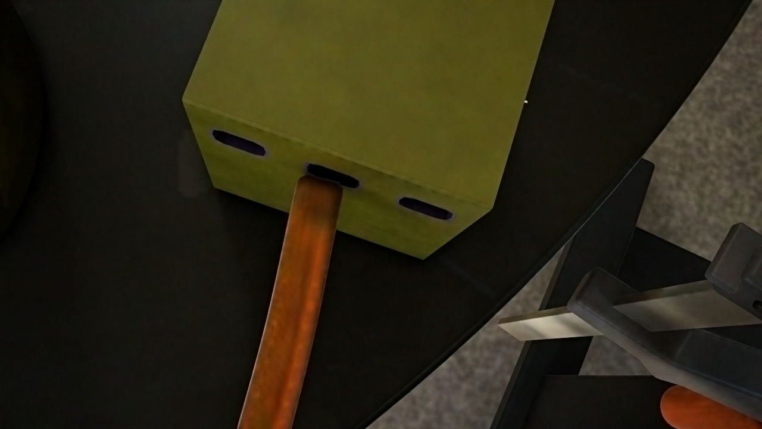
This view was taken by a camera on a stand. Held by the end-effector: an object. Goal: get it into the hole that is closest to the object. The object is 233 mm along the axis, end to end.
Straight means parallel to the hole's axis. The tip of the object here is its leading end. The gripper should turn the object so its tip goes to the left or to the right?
So the tip goes to the right.
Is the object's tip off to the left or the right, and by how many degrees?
The left, 6°
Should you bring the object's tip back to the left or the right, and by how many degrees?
The right, 6°
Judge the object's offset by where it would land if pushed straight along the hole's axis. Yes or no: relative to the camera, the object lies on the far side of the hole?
Yes
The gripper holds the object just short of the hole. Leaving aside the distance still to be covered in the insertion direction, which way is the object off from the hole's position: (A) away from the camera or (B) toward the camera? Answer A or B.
A
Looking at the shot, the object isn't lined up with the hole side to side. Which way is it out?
Left
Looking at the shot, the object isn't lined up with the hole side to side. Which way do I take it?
Right
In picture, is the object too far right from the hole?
No
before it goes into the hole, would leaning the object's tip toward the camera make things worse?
no
